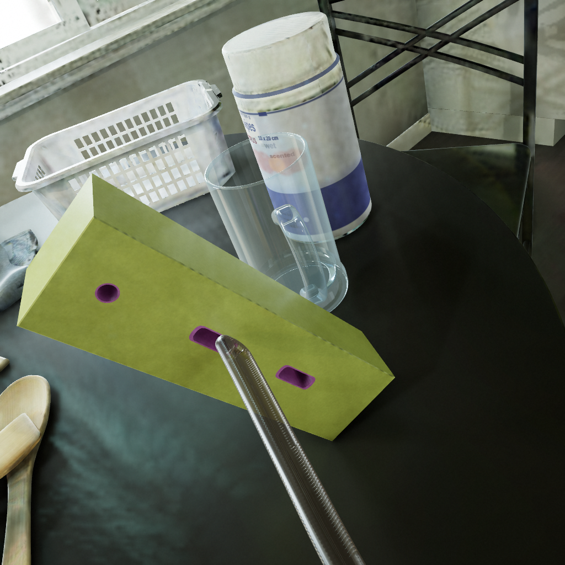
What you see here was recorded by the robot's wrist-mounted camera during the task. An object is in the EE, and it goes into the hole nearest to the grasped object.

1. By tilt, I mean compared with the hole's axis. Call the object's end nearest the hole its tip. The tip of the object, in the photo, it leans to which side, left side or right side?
left

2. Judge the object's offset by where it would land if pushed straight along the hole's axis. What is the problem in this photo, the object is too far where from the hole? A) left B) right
B
